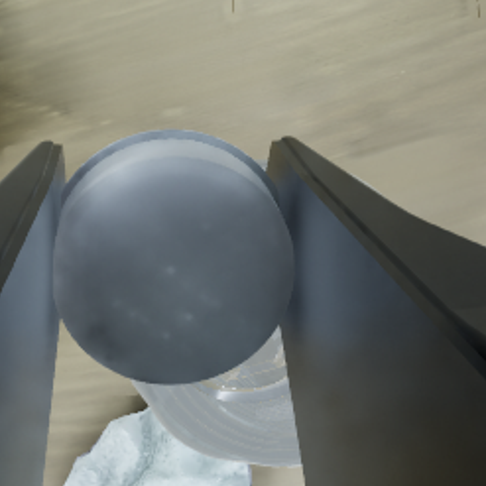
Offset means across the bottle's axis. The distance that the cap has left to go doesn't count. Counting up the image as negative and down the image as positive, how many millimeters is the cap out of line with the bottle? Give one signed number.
-7.8 mm

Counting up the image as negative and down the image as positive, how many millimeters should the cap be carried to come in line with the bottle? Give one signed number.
+7.8 mm

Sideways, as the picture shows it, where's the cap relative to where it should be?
Too far left

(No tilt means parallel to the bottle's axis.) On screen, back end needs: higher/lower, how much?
Higher, 20°

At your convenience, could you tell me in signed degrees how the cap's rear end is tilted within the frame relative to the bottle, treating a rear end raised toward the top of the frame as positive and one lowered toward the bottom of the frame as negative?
-20°

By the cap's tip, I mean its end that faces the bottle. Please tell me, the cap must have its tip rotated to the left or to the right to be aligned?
To the right.
